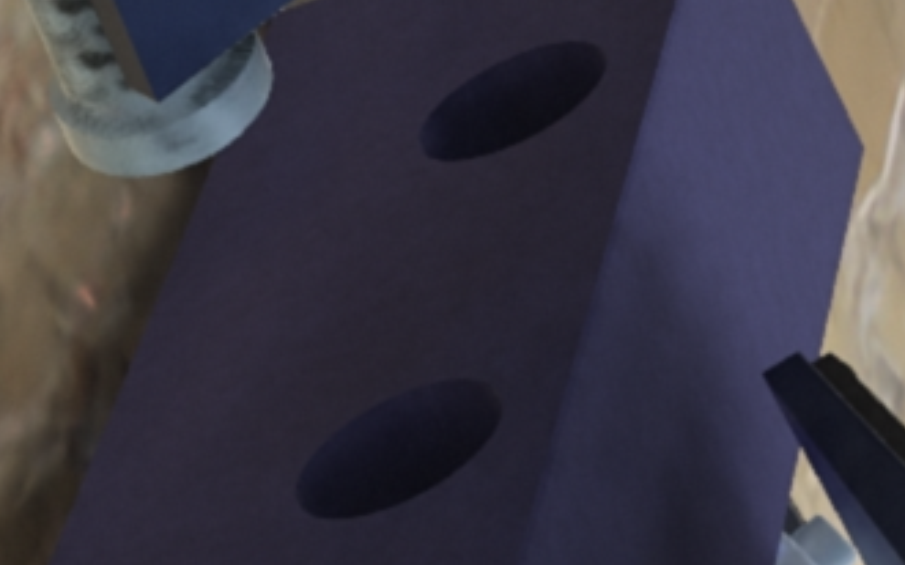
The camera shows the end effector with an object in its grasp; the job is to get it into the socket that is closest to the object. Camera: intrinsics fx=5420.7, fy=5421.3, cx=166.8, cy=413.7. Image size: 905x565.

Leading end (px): (171, 107)
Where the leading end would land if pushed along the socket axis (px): (349, 433)
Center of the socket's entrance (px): (398, 448)
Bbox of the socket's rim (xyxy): [295, 379, 502, 518]
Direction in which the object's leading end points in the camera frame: [0.33, 0.71, 0.62]
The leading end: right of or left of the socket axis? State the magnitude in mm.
3 mm left
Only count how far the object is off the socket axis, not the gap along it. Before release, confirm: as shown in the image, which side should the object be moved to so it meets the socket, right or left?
Right
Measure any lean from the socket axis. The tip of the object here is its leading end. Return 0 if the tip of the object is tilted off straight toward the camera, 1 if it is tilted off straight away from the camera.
1
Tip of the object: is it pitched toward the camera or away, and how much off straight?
Away, 14°
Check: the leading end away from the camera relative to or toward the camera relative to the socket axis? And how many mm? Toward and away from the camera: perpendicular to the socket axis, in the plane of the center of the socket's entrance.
7 mm away
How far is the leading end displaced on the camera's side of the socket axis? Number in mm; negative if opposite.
-7
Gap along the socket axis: 33 mm
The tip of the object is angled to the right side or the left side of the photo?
It is angled to the left side.
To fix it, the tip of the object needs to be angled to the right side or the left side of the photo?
It needs to be angled to the right side.
